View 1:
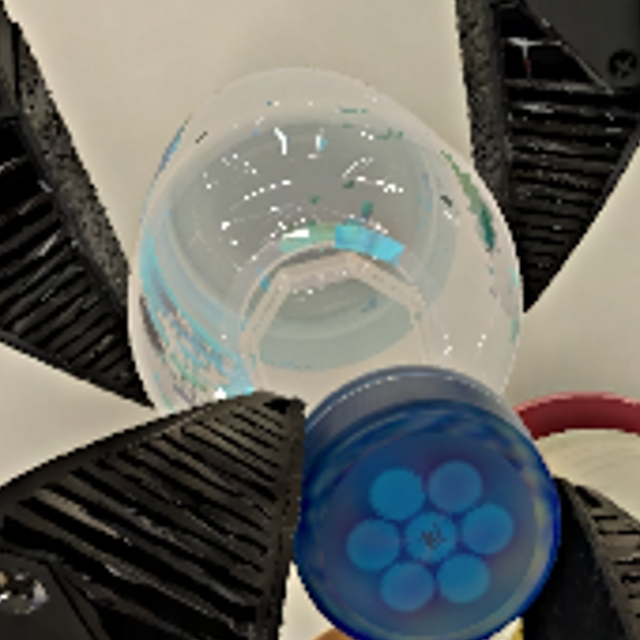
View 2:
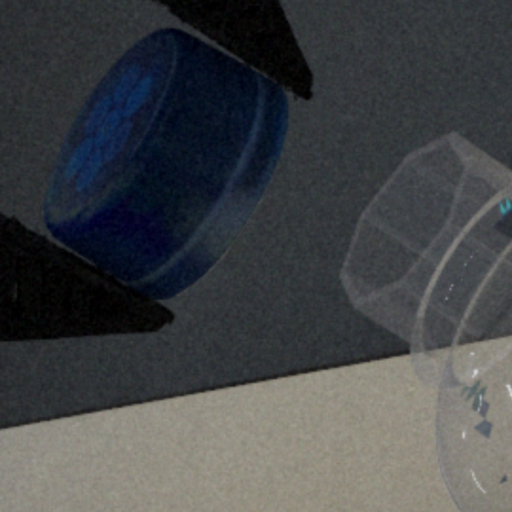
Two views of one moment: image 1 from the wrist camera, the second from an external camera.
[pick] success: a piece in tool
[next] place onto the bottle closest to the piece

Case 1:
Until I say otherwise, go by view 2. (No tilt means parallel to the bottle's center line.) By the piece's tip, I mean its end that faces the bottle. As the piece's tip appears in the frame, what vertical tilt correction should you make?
Tip tilted down
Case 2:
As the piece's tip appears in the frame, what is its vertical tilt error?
Tip tilted up
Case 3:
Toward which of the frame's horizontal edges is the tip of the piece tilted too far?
Toward the top edge
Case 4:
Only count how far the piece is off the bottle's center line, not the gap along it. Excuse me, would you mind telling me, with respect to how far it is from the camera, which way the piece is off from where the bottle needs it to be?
Too far from the camera
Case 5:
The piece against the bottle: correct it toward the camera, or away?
toward the camera
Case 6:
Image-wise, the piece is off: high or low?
Low
